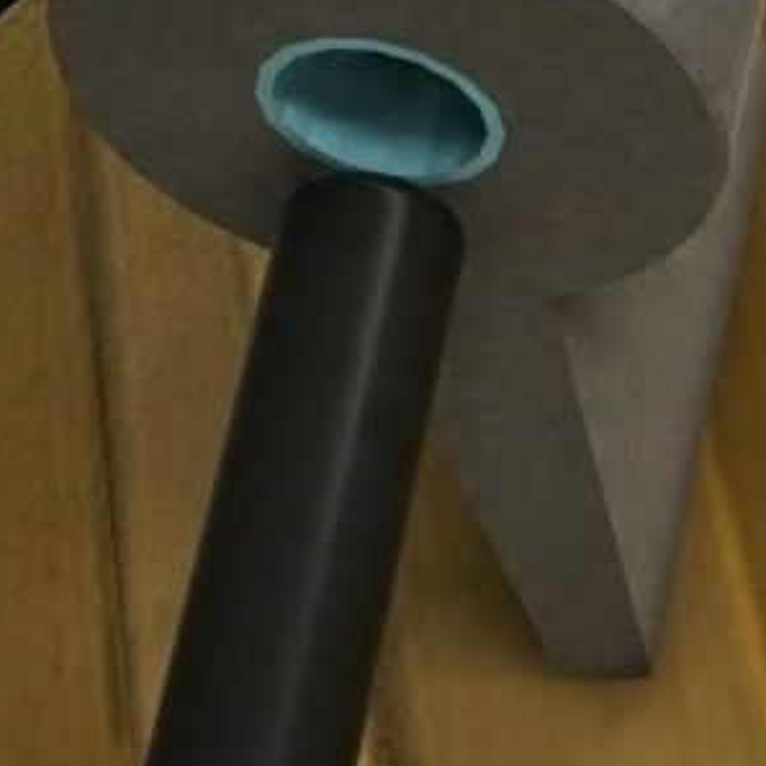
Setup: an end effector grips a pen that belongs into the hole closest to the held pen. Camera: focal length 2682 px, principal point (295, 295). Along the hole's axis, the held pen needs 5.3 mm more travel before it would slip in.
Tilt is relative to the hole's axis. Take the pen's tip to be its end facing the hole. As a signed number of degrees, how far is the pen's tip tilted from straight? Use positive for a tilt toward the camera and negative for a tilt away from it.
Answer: +3°

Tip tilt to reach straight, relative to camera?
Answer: 3° away from the camera.

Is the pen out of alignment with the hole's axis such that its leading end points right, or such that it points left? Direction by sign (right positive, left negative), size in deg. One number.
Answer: -3

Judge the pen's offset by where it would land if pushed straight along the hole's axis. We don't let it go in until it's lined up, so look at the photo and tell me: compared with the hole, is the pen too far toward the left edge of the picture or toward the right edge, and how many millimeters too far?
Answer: Toward the right edge, 1.4 mm

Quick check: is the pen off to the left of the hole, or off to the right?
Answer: It's off to the right.
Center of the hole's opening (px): (378, 114)
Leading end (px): (378, 204)
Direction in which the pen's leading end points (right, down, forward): [0.21, -0.88, 0.43]
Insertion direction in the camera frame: [0.26, -0.84, 0.47]
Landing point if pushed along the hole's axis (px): (401, 127)
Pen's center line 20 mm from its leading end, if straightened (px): (286, 518)
